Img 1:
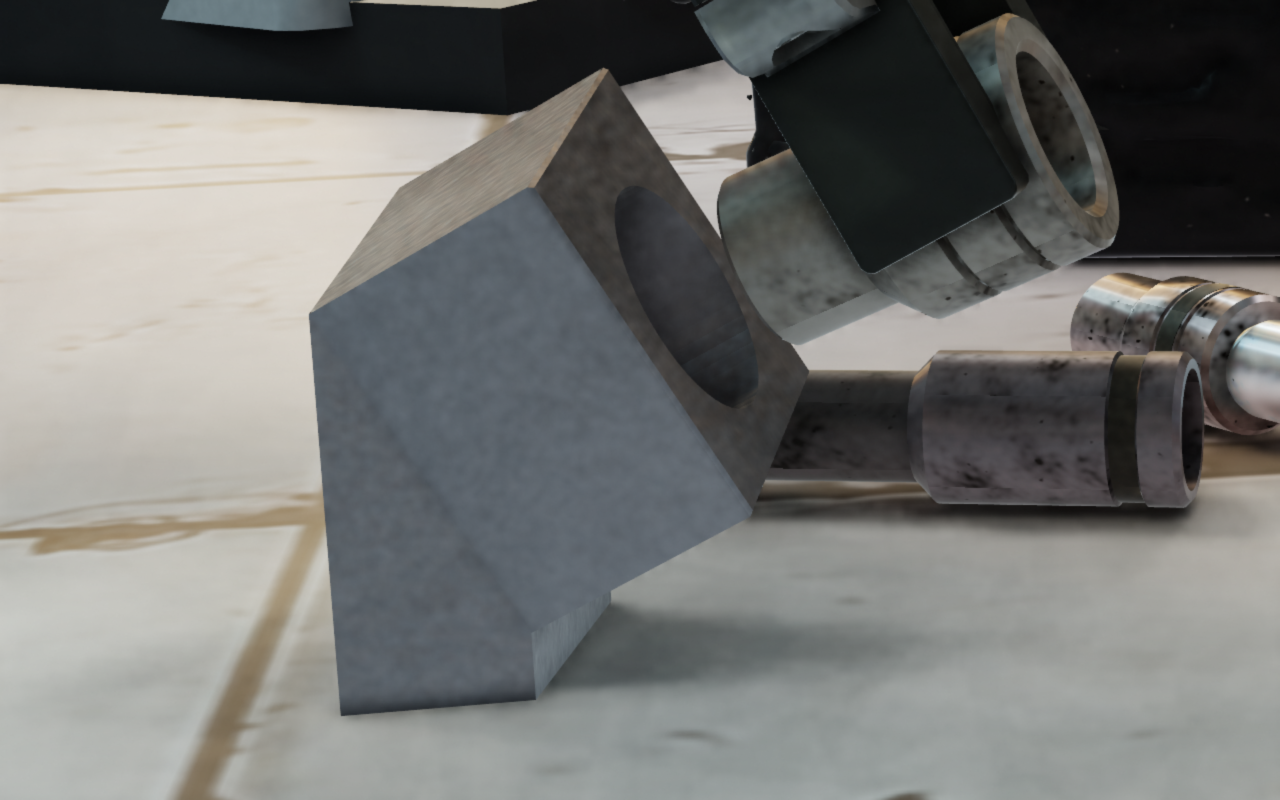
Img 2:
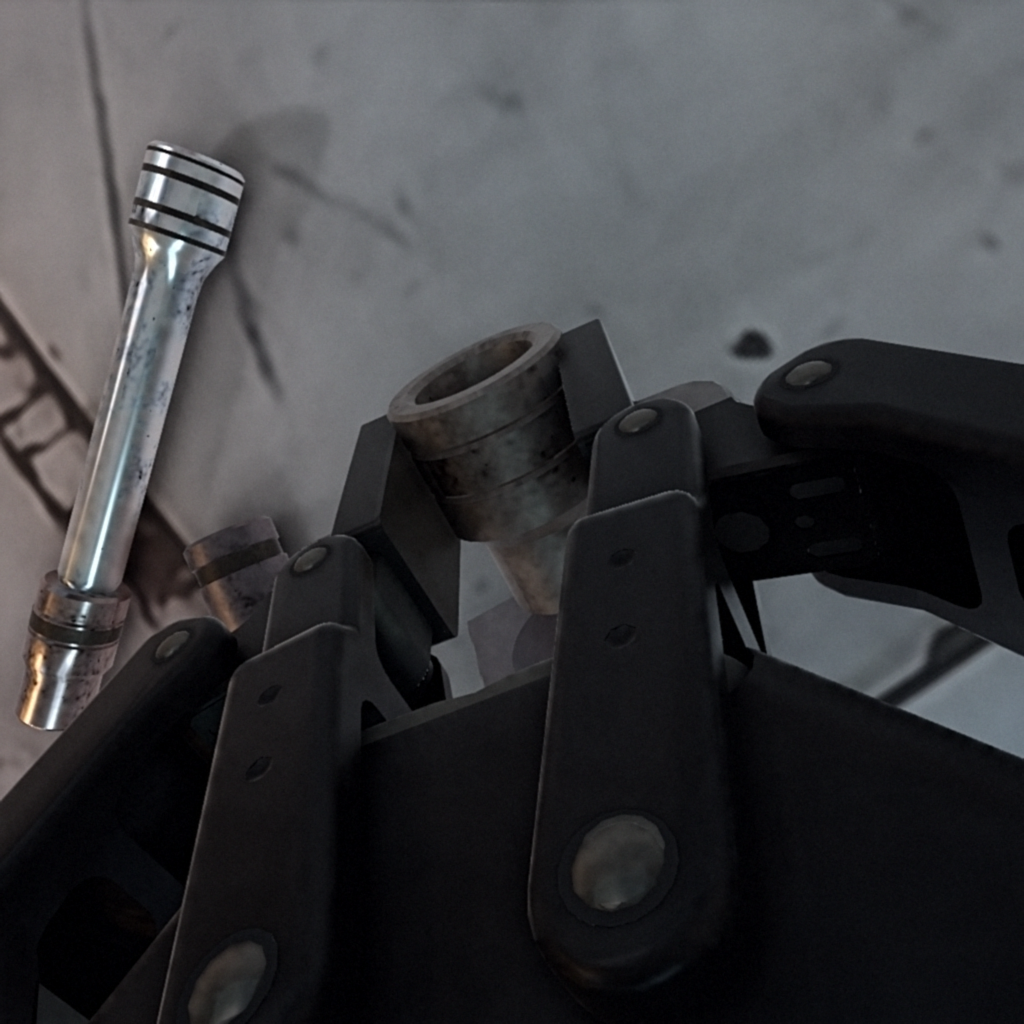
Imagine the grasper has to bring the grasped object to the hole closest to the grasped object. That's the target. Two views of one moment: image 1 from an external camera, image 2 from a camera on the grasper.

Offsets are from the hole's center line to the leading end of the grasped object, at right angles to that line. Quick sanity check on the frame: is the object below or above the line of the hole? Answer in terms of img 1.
Below

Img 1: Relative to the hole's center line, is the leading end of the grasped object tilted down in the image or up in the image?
Up

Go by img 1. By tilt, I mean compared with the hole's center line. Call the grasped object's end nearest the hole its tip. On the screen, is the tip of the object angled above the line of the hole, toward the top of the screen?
Yes

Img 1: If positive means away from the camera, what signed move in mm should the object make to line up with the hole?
+2.7 mm
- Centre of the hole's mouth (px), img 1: (687, 296)
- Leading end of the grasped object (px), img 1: (761, 262)
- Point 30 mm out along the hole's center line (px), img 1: (885, 186)
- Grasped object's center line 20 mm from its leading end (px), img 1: (900, 200)
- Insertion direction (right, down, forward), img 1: [-0.81, 0.45, 0.37]
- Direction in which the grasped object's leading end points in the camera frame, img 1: [-0.85, 0.37, 0.38]
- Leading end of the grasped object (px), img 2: (575, 575)
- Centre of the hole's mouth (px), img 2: (588, 629)
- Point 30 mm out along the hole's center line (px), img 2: (517, 505)
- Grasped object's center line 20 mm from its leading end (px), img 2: (529, 483)
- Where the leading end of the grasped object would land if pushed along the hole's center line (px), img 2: (601, 621)
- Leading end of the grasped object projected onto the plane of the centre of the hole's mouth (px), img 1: (684, 305)

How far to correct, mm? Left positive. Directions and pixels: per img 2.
2.8 mm

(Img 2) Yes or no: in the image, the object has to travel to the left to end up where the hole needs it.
Yes
